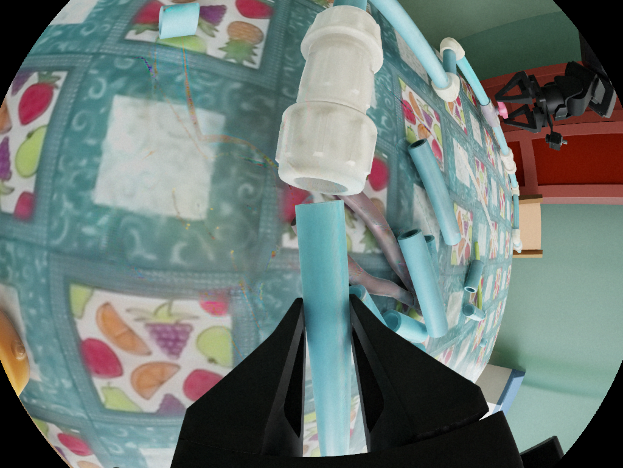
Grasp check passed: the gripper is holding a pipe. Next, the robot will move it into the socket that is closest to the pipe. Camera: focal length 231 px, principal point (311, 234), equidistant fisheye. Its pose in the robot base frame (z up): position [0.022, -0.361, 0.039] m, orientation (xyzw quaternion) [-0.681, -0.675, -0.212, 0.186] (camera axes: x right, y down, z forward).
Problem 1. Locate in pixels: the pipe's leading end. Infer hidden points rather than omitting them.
(319, 200)

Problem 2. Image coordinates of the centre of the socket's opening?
(320, 185)

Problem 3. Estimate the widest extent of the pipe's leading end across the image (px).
49

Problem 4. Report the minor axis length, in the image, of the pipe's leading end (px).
2

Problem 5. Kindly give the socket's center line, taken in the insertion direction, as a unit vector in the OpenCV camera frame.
[0.17, -0.99, 0.01]

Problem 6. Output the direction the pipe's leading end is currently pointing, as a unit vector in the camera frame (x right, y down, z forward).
[-0.08, -0.99, -0.11]

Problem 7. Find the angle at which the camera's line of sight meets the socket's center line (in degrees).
77

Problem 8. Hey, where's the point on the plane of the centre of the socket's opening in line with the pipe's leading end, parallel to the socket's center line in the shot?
(321, 189)

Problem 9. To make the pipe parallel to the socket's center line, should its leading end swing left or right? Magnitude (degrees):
14° right

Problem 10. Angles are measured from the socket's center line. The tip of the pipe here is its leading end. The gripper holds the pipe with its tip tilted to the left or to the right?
The tip is tilted to the left.

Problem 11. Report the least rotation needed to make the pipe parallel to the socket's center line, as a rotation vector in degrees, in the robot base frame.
[0, 2, -16]

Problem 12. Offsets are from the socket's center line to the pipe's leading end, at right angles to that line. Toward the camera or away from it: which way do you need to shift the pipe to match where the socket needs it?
Toward

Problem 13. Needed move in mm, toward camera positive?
6.2 mm

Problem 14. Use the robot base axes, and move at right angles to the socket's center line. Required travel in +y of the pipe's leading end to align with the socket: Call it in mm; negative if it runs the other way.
-3.8

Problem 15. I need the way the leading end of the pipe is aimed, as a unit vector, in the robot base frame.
[-0.99, -0.10, 0.02]

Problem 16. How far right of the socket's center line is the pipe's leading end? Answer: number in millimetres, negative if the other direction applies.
0.5

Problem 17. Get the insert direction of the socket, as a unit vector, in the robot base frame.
[-0.98, 0.17, 0.05]

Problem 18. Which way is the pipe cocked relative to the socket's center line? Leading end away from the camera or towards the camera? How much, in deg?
7° towards

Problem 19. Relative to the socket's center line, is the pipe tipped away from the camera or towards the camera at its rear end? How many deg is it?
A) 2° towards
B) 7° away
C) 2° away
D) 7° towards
B

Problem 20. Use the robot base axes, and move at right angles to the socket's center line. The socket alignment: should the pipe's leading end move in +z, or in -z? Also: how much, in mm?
4.9 mm +z

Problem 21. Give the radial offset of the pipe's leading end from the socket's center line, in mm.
6.2

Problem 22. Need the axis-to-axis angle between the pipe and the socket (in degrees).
16
